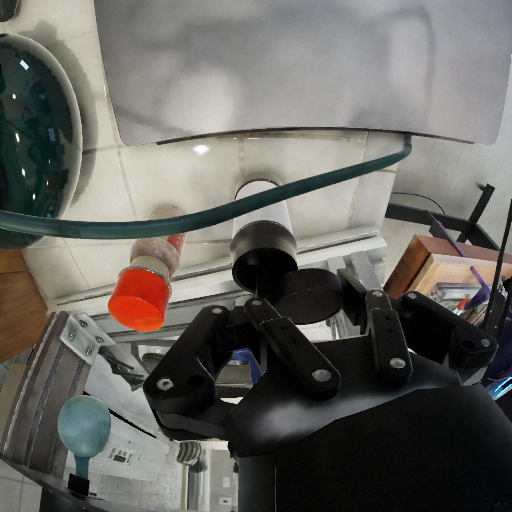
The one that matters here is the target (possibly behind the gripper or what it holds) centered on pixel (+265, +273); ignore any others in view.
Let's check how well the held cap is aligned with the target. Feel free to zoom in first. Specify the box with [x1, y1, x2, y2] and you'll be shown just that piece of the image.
[180, 190, 410, 420]
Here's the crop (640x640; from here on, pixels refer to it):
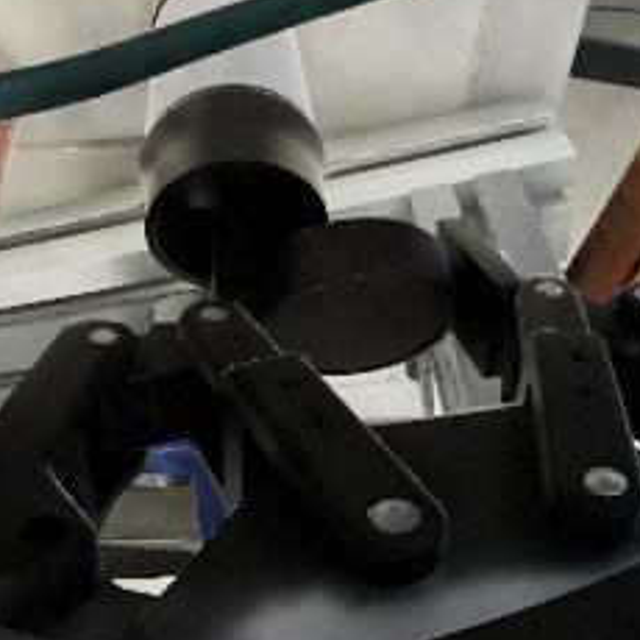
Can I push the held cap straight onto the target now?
Not yet. Tilt the held cap's back end 8 degrees toward the camera, pivoting on its leading end. Shift the held cap 22.8 mm left and 13.5 mm toward the camera. Then guide it straight on.
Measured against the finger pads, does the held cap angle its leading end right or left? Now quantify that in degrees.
Right, 1 degree
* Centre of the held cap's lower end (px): (348, 278)
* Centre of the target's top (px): (236, 231)
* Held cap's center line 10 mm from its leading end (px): (353, 316)
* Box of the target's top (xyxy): [144, 160, 328, 291]
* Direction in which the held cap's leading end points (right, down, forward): [-0.02, -0.76, 0.65]
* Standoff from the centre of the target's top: 6.3 mm
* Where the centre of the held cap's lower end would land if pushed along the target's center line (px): (343, 257)
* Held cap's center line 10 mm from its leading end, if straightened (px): (355, 313)
